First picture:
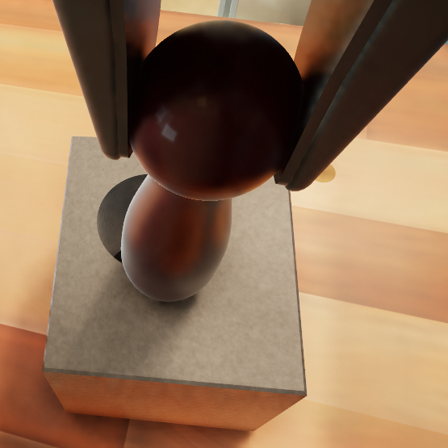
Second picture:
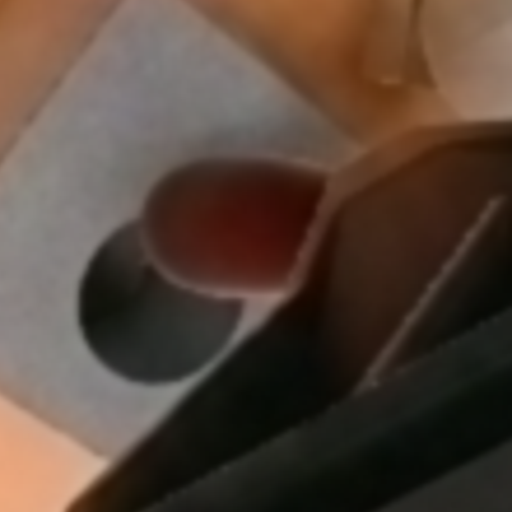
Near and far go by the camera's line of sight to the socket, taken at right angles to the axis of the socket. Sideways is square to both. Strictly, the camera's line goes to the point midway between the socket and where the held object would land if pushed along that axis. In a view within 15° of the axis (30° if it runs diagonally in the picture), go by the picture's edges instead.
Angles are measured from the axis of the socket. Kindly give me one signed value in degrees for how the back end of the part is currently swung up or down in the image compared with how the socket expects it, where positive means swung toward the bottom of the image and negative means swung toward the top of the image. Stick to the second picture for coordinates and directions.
-9°
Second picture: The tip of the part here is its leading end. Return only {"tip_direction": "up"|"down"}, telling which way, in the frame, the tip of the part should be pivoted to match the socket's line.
{"tip_direction": "up"}
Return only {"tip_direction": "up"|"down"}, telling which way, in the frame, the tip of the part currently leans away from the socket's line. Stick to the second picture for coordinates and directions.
{"tip_direction": "down"}
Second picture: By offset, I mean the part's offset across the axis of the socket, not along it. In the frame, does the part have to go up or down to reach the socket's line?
It has to go down in the frame.
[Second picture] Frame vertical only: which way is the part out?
Toward the top
